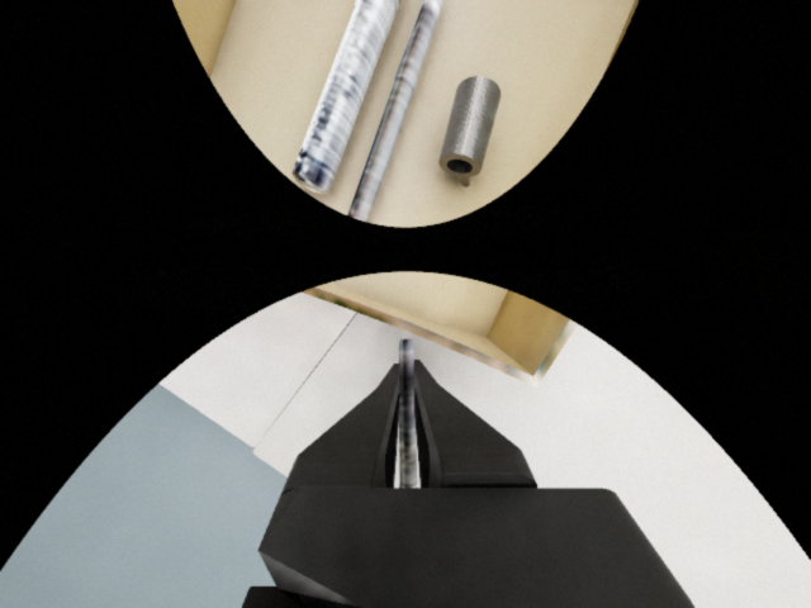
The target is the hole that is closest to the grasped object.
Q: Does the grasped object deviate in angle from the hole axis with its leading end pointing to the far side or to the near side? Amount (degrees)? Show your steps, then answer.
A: If it were straight, the grasped object would be seen about 103° from end-on
It's seen about 99° from end-on
Its back end leans 103 - 99 = 4° to the near side, so its leading end points to the far side
=> Far side, 4°
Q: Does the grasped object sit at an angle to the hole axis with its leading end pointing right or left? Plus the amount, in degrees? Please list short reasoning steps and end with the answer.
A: Leading end at (406, 338)
50 mm back along its center line: (407, 430)
If it were straight, that would be at (384, 424)
The difference has a component of 24.1 px right
At about 1.82 px/mm, that's 24.1 / 1.82 = 13.2 mm
Its back end leans asin(13.2 / 50) = 15° that way, so its leading end points left
=> Left, 15°
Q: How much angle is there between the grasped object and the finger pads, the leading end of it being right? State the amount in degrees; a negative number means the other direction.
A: -1
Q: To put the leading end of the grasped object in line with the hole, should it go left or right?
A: Right
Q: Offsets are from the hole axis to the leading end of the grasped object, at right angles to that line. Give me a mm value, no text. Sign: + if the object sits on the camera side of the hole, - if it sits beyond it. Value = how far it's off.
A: 7.7
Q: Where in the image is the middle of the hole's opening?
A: (459, 166)
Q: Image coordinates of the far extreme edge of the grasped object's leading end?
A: (406, 337)
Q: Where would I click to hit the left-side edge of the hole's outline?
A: (446, 163)
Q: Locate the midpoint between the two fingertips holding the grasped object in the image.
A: (406, 371)
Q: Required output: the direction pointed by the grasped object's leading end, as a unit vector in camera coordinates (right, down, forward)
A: [-0.02, -1.00, -0.02]
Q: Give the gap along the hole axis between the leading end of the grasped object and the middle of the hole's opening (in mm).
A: 95.9 mm
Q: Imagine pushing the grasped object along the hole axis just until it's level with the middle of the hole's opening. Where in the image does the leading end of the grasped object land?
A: (452, 157)
